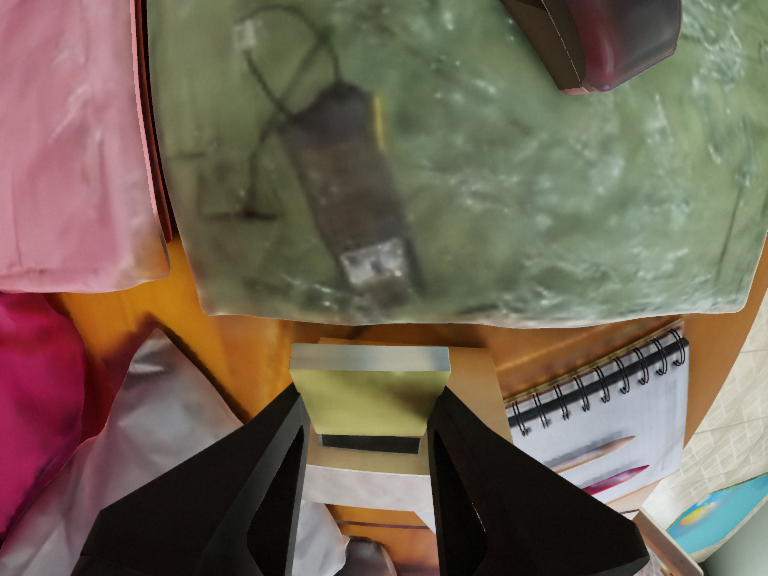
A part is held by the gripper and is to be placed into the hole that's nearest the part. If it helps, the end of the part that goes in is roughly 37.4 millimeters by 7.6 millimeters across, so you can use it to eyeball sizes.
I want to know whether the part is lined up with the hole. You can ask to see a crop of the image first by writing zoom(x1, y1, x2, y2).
zoom(230, 190, 500, 460)
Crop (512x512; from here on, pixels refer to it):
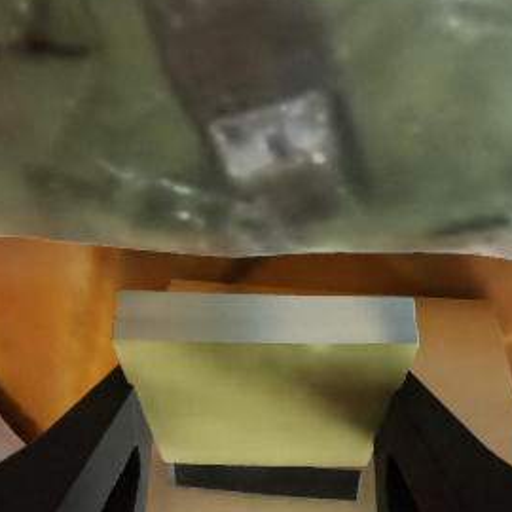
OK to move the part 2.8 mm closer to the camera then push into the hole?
No. That move goes the wrong way. Swing the part's tail end 25° farther from the camera, pivoting on its leading end. Turn it 5° clockwise, as seen from its tail end. Move the part 2.8 mm farther from the camera. Then guide it straight in.
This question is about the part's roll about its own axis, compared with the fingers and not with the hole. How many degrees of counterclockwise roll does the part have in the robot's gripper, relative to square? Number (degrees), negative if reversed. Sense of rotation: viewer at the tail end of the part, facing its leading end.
0
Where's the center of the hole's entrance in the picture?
(264, 479)
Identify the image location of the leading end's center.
(265, 448)
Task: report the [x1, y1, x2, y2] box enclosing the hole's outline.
[164, 454, 361, 503]
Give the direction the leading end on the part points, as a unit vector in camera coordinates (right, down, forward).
[-0.03, 0.62, 0.78]
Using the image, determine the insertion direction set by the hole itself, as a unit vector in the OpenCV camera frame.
[-0.04, 0.89, 0.45]
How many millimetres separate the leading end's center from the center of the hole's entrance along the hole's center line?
12.6 mm
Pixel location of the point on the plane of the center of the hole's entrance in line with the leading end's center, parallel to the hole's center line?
(264, 490)
